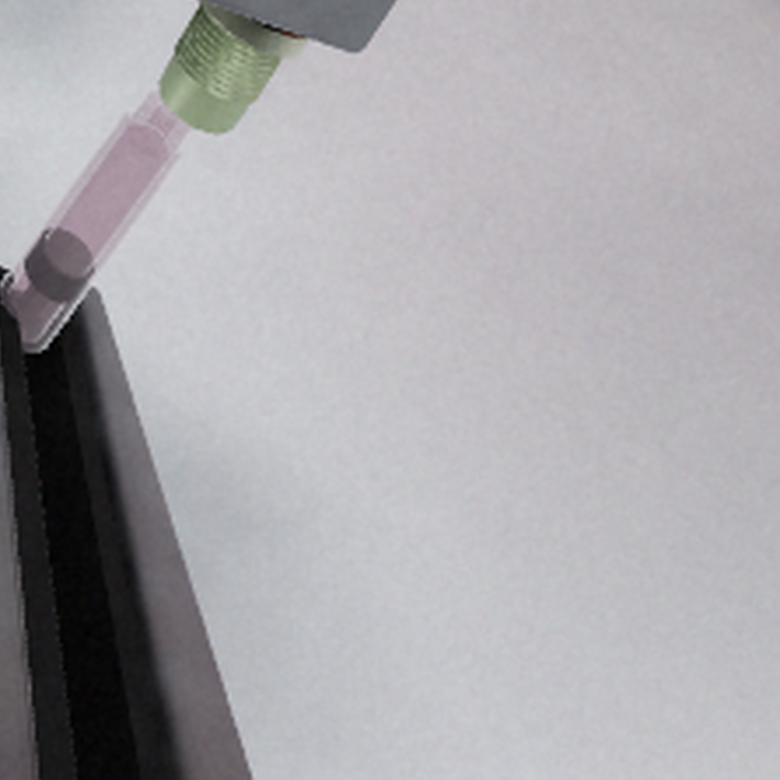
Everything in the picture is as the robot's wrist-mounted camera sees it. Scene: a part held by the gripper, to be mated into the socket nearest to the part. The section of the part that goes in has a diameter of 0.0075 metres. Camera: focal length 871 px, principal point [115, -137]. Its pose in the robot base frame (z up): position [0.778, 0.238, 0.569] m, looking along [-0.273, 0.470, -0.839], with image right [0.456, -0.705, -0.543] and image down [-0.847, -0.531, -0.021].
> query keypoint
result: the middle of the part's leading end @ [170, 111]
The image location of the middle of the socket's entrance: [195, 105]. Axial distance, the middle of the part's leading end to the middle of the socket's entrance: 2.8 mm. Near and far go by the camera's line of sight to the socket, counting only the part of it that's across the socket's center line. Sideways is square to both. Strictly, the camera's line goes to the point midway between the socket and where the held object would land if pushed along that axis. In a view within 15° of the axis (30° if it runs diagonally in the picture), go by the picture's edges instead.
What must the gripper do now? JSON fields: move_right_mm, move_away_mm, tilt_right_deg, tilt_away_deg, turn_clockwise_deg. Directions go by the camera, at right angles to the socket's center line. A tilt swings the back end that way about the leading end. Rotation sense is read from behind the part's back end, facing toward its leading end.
{"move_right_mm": 1.8, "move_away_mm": -1.5, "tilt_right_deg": 4, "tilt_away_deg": 4, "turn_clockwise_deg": 0}
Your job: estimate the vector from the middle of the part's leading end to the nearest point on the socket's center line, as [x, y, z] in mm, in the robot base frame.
[0.0, -2.1, 0.9]
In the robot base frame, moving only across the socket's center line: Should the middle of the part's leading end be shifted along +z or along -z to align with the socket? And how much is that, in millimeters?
+z, 0.9 mm
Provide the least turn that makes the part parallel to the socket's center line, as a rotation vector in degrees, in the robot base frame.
[0, -5, 3]
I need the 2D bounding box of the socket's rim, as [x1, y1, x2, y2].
[161, 79, 228, 132]
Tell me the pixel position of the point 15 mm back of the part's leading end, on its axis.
[91, 220]
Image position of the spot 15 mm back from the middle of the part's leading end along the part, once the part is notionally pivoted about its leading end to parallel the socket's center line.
[102, 222]
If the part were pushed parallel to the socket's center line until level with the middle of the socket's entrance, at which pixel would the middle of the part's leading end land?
[183, 88]
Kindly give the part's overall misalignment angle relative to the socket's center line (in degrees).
5°
